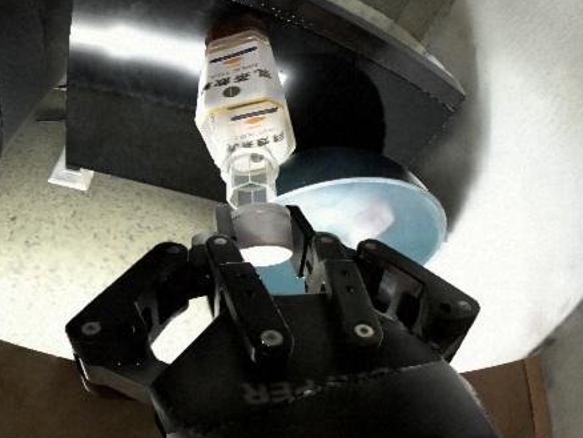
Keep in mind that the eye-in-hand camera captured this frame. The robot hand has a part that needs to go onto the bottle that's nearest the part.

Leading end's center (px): (259,215)
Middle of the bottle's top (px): (251,199)
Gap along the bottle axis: 11.5 mm
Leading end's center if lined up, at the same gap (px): (252,216)
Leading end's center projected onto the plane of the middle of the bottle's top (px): (257,198)

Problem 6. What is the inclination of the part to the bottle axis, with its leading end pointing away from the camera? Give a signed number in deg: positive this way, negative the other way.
-14

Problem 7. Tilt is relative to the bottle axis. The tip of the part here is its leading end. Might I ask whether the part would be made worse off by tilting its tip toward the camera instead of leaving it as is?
Yes

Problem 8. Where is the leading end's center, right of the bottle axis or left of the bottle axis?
Right
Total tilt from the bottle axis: 14 degrees
